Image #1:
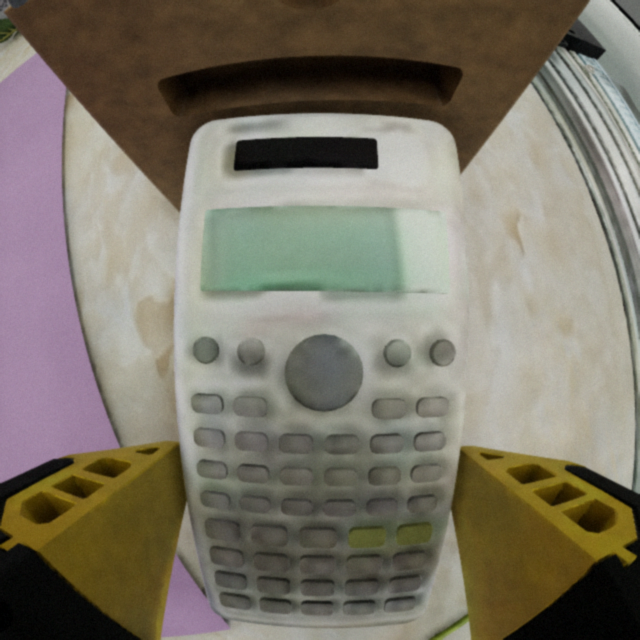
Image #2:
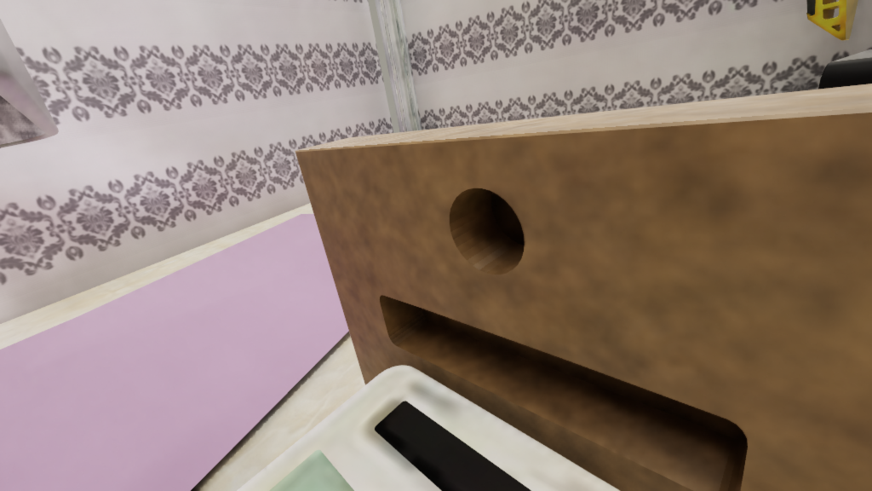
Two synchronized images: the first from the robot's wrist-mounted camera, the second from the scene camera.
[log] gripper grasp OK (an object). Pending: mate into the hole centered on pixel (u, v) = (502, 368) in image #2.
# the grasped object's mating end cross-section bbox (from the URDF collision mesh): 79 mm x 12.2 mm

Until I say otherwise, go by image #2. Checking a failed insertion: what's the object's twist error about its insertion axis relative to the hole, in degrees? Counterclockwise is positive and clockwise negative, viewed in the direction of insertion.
1.6°

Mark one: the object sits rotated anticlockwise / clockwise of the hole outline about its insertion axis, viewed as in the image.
anticlockwise

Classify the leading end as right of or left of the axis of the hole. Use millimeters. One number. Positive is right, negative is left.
+10

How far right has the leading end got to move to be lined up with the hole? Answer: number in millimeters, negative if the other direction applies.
-10

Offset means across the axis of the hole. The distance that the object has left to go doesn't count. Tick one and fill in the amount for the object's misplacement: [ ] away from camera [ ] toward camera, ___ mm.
Away from camera, 10 mm

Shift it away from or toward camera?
Toward

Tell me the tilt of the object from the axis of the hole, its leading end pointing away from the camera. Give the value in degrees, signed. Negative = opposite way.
-7.0

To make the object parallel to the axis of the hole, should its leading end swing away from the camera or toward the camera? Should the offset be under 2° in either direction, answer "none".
away
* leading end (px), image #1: (322, 121)
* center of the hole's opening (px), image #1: (311, 79)
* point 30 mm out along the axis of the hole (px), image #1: (316, 164)
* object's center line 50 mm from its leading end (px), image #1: (321, 282)
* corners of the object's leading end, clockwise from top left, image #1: (202, 119), (444, 119), (433, 138), (213, 137)
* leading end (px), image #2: (510, 436)
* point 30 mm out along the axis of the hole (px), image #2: (403, 469)
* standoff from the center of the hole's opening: 4 mm
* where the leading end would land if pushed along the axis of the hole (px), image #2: (520, 423)
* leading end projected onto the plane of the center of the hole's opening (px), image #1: (322, 112)
